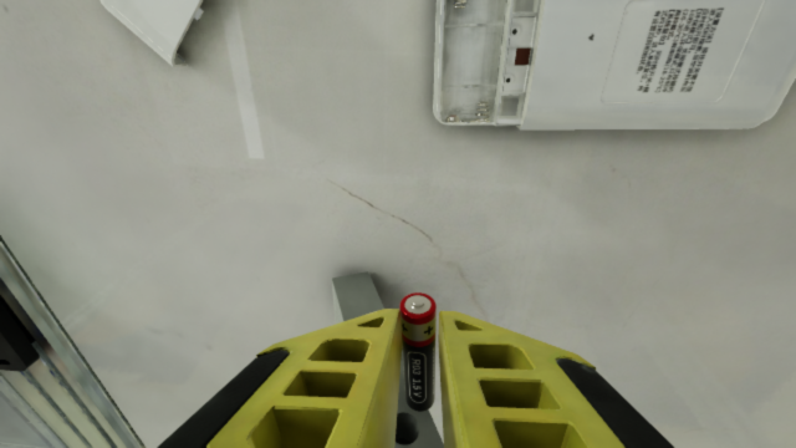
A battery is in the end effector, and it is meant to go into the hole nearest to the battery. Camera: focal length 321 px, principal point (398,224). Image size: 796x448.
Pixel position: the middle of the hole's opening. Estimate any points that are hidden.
(404,428)
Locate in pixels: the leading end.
(420,398)
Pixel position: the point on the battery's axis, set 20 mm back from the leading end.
(419,359)
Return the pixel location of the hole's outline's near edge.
(402,444)
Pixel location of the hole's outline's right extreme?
(419,430)
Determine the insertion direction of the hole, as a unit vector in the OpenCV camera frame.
[-0.04, 0.87, 0.49]
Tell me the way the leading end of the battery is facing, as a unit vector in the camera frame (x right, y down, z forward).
[0.05, 0.87, 0.50]
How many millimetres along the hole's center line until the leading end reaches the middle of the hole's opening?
15.3 mm
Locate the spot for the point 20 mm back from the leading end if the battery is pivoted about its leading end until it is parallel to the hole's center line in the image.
(424,359)
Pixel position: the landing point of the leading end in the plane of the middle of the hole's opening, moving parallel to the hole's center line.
(416,422)
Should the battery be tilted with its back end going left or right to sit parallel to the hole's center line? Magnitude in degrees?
5 deg right
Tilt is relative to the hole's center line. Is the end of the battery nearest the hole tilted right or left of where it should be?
right
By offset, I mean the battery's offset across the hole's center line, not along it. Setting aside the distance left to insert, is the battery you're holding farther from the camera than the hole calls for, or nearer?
Farther
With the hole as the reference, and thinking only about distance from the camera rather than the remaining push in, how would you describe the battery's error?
Further from the camera than the target
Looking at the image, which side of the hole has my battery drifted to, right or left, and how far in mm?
Right, 4.4 mm
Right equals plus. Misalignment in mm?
4.4 mm
